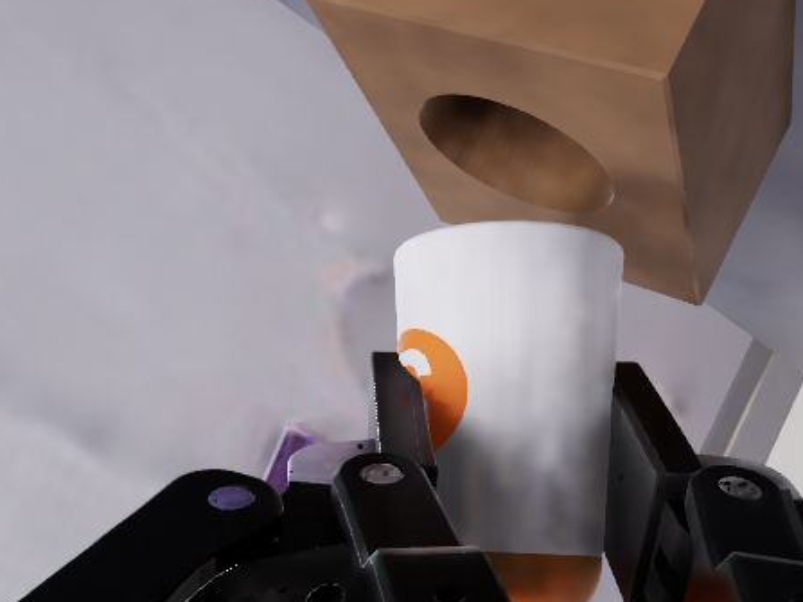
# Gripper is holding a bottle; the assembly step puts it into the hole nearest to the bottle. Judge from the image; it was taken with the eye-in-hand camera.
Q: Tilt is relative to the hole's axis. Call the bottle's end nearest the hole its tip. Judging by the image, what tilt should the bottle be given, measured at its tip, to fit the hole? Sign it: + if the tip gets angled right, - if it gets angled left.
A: 25°
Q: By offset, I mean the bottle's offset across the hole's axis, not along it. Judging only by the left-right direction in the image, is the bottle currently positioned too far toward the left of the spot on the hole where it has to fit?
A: No
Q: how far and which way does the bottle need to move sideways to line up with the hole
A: 6 mm left
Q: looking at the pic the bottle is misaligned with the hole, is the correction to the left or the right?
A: to the left
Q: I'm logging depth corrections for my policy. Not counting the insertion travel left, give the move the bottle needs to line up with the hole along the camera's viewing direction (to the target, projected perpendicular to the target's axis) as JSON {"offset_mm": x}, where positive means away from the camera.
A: {"offset_mm": 15}
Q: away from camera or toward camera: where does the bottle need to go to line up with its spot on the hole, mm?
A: away from camera, 15 mm
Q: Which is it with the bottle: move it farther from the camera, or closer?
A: Move it farther from the camera, 15 mm.
